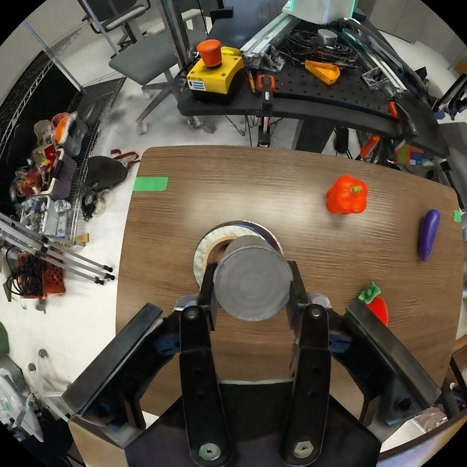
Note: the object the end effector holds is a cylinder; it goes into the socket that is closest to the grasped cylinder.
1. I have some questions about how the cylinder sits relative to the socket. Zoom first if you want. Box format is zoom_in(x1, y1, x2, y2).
zoom_in(170, 160, 340, 330)
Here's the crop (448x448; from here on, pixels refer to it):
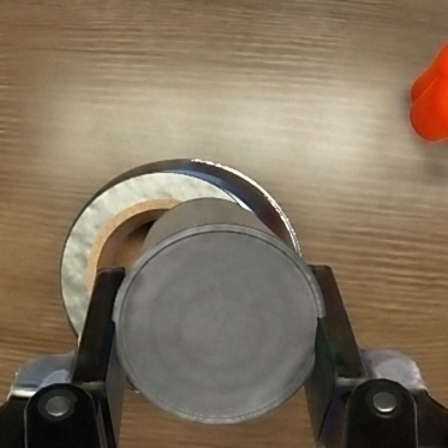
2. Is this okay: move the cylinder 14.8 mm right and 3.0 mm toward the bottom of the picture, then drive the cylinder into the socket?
No. That move goes the wrong way. Swing the cylinder's back end 3° left and 14° toward the top of the picture, pivoting on its leading end. Move the cylinder 14.8 mm left and 3.0 mm toward the bottom of the picture. Then push it straight in.
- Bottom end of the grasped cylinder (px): [208, 265]
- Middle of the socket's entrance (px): [162, 275]
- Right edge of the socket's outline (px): [231, 275]
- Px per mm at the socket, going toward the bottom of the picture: 3.1
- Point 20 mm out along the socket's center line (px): [156, 274]
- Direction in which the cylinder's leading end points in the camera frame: [0.04, -0.07, 1.00]
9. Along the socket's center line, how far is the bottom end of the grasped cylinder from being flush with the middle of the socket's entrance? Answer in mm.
Can't tell exactly when looking along the axis: roughly 1 to 20 mm. A side view would help.
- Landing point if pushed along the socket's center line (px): [208, 266]
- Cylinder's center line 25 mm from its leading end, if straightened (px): [207, 261]
